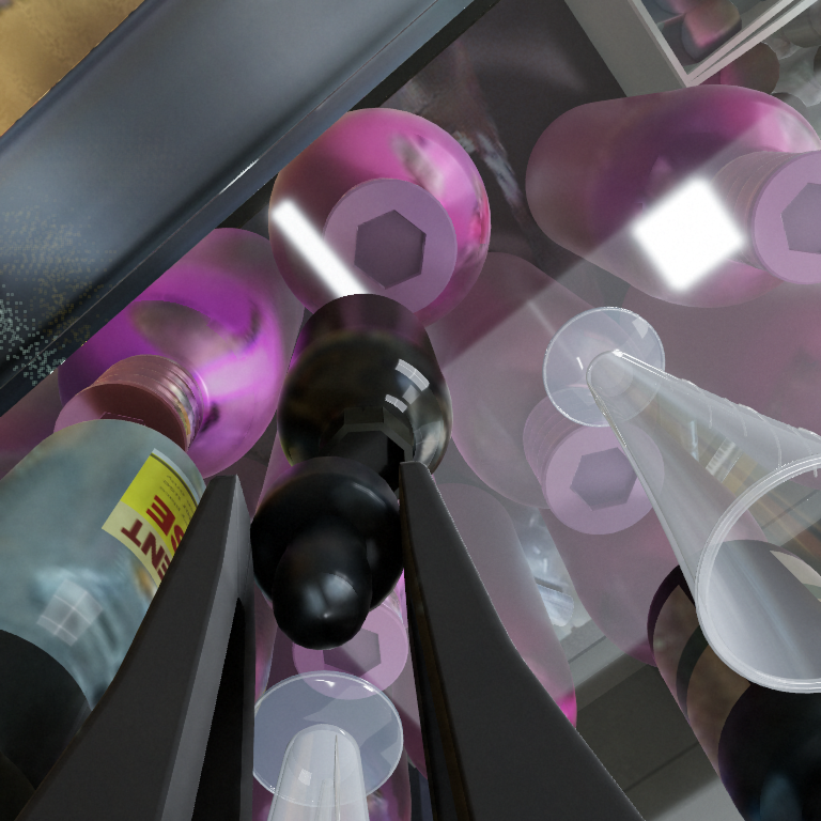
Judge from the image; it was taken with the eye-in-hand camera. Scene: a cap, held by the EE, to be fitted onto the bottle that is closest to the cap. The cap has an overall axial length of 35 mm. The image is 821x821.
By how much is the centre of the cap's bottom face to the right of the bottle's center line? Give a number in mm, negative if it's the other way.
-6
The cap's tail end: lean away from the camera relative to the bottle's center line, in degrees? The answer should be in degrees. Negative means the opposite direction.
-8.8
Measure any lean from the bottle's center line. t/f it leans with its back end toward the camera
true
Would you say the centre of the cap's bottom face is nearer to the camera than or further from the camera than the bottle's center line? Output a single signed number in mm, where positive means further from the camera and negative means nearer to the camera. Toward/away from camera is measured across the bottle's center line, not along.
+2
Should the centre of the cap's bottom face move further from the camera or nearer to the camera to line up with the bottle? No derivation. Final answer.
Nearer
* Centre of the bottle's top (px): (366,467)
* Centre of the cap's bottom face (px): (330,525)
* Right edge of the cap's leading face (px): (402,527)
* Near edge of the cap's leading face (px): (331,454)
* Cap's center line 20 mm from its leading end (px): (324,571)
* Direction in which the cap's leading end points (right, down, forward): [-0.06, -0.16, 0.99]
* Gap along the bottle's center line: 18 mm
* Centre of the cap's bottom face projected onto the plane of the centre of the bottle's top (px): (333,479)
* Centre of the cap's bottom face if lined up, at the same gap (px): (367,512)
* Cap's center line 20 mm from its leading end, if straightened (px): (325,593)
